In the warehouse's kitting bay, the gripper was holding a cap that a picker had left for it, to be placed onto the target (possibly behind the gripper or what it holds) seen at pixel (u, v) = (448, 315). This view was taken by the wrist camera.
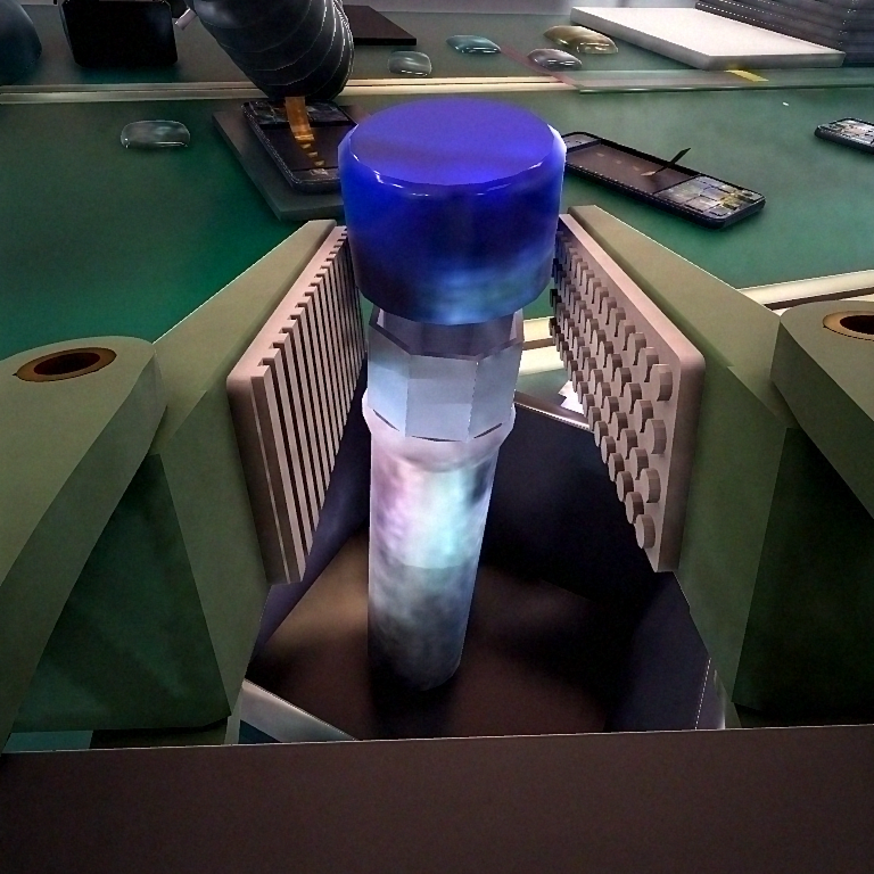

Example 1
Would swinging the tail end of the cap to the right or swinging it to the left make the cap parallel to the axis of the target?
right
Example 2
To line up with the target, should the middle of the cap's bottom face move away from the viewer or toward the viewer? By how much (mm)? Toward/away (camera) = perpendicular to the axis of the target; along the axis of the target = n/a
2.2 mm toward
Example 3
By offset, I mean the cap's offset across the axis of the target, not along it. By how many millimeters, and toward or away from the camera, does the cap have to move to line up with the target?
2.2 mm toward the camera.
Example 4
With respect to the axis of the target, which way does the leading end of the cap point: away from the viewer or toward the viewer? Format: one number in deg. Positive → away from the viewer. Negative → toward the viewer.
+6
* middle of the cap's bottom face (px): [451, 263]
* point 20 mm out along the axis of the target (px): [459, 205]
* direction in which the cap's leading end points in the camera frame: [0.02, 0.69, 0.73]
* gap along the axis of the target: 8.9 mm
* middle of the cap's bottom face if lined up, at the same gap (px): [452, 269]
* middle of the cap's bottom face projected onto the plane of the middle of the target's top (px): [447, 309]
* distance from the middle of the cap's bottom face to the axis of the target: 2.2 mm
